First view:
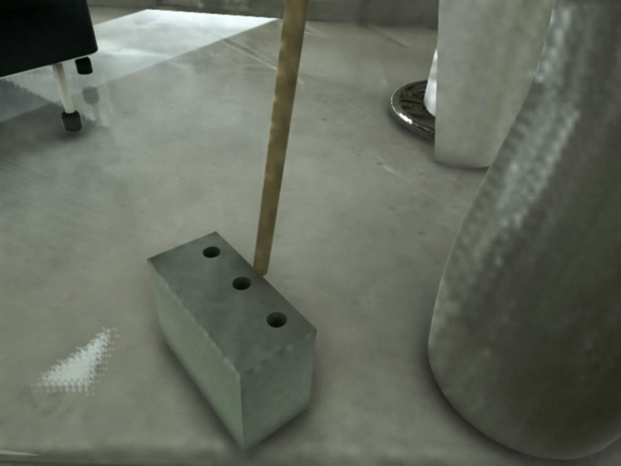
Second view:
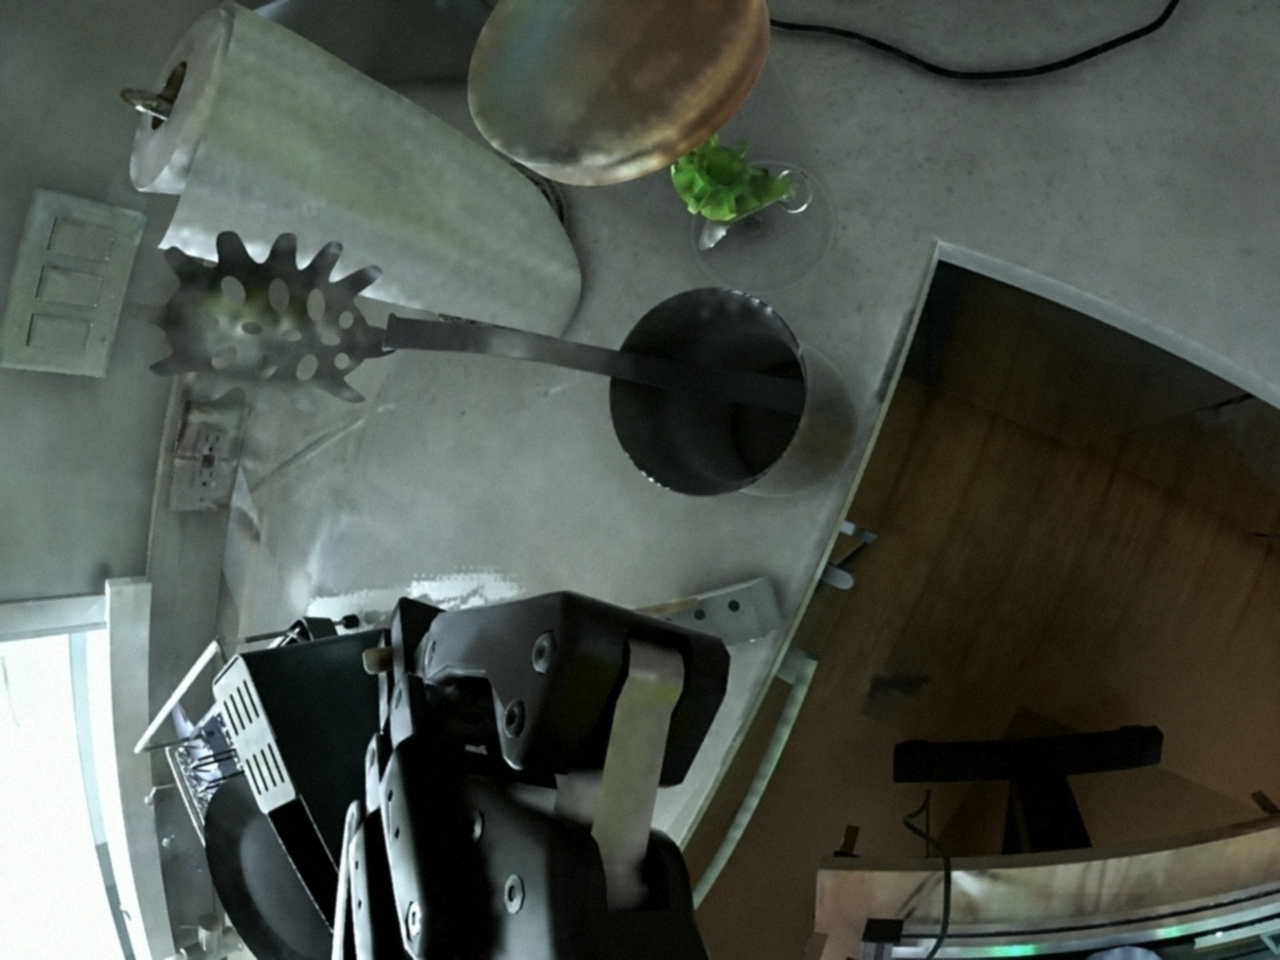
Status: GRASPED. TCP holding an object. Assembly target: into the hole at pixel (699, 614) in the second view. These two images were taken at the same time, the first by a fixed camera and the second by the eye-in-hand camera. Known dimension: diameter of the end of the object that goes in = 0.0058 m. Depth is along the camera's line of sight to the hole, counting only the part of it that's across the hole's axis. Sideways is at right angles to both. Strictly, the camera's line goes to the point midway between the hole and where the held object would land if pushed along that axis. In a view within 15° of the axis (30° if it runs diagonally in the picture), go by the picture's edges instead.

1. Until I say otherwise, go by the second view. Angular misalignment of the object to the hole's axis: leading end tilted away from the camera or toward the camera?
away
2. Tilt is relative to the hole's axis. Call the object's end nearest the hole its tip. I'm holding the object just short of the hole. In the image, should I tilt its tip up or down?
Up
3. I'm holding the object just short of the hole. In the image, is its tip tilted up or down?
Down
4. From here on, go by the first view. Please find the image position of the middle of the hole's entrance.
(241, 283)
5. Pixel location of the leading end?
(260, 272)
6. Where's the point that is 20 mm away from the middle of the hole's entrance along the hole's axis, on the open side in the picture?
(239, 240)
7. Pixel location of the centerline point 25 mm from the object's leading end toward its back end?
(267, 219)
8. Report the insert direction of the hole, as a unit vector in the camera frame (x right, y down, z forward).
[-0.06, 0.79, 0.61]
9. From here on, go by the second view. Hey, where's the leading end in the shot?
(694, 601)
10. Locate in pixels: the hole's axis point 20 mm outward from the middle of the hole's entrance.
(686, 621)
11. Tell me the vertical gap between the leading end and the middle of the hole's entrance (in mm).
0.6
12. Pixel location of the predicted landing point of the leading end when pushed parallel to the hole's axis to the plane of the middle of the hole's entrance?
(695, 600)
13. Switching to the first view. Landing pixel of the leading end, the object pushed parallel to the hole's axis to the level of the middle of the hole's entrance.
(260, 273)
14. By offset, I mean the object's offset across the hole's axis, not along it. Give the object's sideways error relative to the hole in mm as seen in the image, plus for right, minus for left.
+6.8 mm
